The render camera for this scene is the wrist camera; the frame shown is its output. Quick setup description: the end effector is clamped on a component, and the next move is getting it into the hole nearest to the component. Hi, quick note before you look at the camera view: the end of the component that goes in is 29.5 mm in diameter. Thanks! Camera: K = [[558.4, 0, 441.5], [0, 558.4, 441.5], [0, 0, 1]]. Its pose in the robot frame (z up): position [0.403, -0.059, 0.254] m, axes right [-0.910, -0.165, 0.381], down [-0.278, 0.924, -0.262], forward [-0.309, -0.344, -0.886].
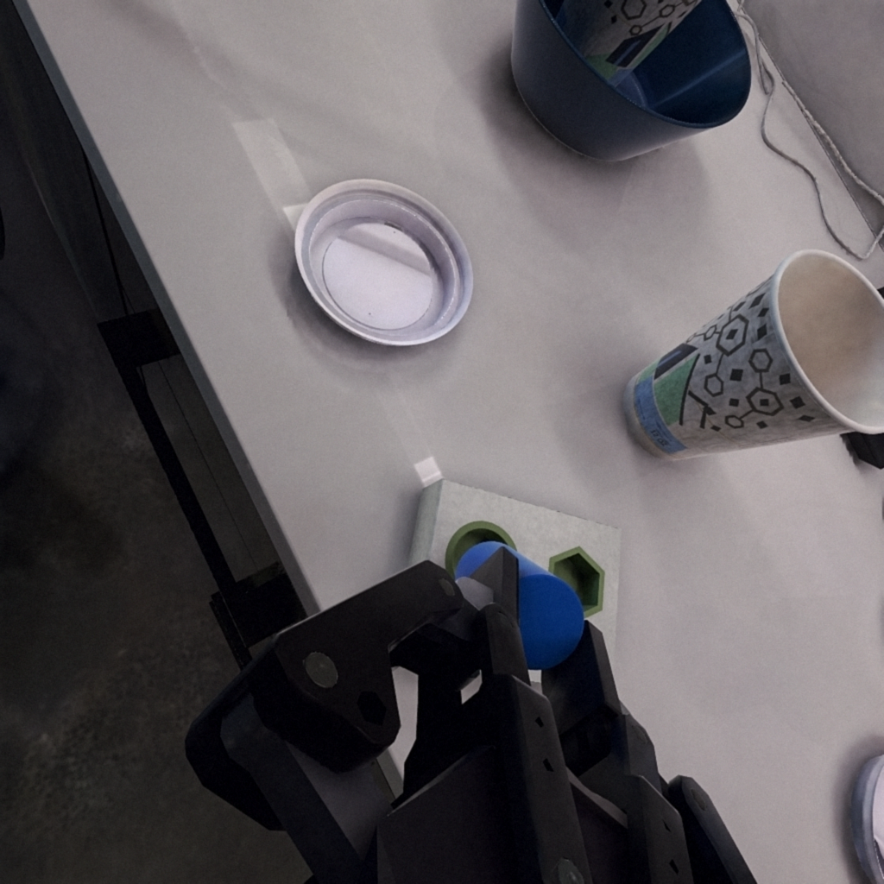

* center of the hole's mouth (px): [483, 562]
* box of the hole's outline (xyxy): [452, 528, 512, 596]
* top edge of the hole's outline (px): [478, 528]
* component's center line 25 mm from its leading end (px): [506, 592]
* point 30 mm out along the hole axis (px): [516, 556]
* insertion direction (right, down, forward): [-0.38, 0.26, 0.89]
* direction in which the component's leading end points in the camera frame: [-0.16, 0.00, 0.99]
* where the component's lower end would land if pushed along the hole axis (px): [472, 578]
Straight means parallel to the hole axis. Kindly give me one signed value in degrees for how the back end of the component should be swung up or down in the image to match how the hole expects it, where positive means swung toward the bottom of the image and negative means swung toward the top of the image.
-14°
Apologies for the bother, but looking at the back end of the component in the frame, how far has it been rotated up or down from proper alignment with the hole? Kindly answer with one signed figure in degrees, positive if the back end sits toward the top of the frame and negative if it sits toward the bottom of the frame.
-14°
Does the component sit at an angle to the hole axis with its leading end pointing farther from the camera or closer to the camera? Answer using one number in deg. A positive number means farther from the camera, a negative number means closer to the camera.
+15
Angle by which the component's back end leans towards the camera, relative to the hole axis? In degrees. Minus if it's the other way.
+15
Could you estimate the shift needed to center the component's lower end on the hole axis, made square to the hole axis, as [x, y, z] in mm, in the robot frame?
[-4.1, -8.2, 0.0]
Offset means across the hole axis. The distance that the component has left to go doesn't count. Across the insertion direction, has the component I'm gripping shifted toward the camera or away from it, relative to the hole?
It has shifted toward the camera.
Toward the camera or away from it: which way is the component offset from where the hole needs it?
Toward
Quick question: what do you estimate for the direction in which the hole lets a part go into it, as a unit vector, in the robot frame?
[0.00, 0.00, -1.00]
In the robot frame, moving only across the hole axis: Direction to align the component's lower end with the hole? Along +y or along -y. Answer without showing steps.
-y
